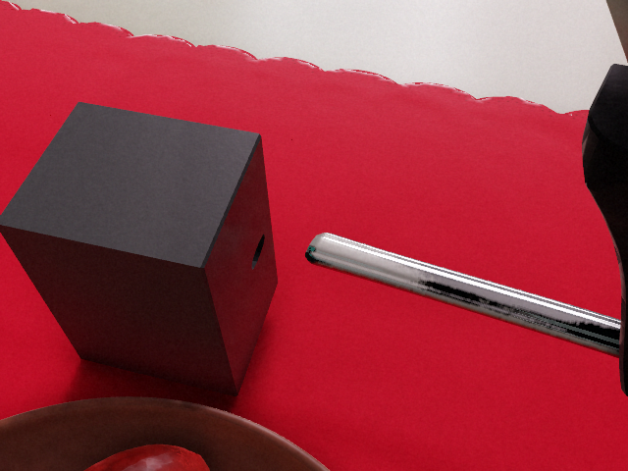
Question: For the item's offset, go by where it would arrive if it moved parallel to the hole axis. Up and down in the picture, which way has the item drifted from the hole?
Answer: Up
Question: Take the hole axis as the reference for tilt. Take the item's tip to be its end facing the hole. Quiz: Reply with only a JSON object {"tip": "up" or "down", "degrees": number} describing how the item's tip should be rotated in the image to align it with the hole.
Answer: {"tip": "down", "degrees": 6}
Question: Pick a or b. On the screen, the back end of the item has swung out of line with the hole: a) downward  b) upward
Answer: a
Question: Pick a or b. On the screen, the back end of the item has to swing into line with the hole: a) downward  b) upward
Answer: b
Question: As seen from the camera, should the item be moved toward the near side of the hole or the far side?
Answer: far
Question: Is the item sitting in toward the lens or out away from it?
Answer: in
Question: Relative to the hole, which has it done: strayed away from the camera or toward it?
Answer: toward
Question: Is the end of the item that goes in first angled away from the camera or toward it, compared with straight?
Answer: away
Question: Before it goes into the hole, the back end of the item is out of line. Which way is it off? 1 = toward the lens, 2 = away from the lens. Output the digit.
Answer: 1
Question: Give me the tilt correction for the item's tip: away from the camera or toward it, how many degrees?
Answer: Toward the camera, 15°
